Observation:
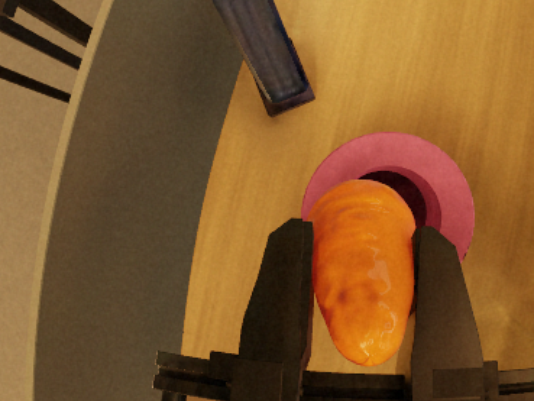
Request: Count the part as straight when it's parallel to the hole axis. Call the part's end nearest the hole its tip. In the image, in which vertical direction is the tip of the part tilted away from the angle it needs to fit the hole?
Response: Up
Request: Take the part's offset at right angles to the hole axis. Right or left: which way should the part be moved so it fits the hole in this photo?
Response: right
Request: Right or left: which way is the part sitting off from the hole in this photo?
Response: left
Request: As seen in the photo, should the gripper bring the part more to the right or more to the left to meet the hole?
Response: It should bring it more to the right.
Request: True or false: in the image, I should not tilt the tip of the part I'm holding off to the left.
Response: True
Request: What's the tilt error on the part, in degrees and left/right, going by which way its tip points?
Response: 2° left
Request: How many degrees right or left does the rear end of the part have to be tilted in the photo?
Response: 2° left.
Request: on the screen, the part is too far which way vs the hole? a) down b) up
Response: a
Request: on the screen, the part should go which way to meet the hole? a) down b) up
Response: b
